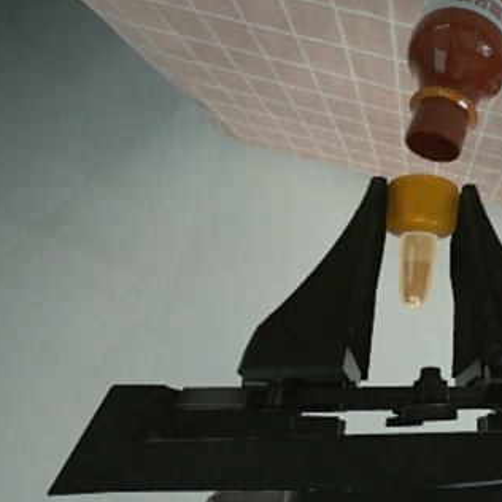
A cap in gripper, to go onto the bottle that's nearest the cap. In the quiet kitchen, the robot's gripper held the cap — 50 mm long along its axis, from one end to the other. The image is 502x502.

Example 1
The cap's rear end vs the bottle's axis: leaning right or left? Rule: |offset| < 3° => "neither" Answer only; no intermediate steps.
Right

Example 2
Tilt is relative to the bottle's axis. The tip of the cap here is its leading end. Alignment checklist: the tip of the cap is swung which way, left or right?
left

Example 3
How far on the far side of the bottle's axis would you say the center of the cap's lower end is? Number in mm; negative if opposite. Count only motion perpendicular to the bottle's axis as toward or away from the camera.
16.0

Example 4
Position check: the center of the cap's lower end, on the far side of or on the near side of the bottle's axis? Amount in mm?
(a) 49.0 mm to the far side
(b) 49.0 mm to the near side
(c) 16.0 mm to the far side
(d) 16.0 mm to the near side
c

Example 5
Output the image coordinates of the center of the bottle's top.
(432, 147)

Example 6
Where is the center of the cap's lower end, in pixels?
(423, 189)

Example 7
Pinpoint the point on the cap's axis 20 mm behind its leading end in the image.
(420, 232)

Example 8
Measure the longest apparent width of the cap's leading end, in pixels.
72

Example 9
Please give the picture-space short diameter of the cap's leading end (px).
29

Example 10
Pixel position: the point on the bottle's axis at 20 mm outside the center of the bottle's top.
(419, 189)

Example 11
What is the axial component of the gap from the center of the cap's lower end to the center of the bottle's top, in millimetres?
12.7

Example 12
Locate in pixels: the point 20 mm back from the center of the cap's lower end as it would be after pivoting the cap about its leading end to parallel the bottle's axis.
(410, 231)

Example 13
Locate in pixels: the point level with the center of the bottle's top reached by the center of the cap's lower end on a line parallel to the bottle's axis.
(430, 165)

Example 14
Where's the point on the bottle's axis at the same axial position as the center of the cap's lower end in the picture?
(424, 173)
